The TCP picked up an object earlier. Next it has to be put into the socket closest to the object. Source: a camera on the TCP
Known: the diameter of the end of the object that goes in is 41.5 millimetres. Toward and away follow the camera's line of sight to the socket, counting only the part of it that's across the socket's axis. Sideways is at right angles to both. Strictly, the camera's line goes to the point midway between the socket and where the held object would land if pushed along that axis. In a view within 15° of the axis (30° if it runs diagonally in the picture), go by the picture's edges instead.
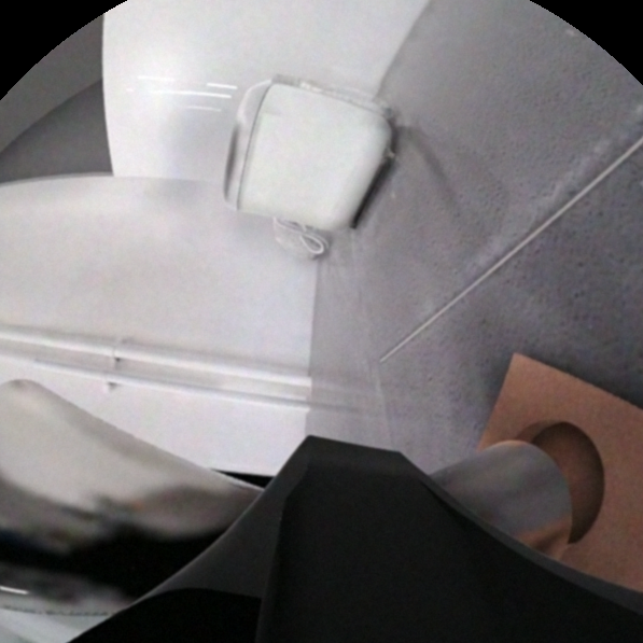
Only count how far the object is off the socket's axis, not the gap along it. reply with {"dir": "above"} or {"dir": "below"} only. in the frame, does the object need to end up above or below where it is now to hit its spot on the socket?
{"dir": "above"}
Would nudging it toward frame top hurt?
No
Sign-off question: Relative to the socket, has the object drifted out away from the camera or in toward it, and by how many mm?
In toward the camera, 1.3 mm
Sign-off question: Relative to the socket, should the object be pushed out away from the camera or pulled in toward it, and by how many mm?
Out away from the camera, 1.3 mm
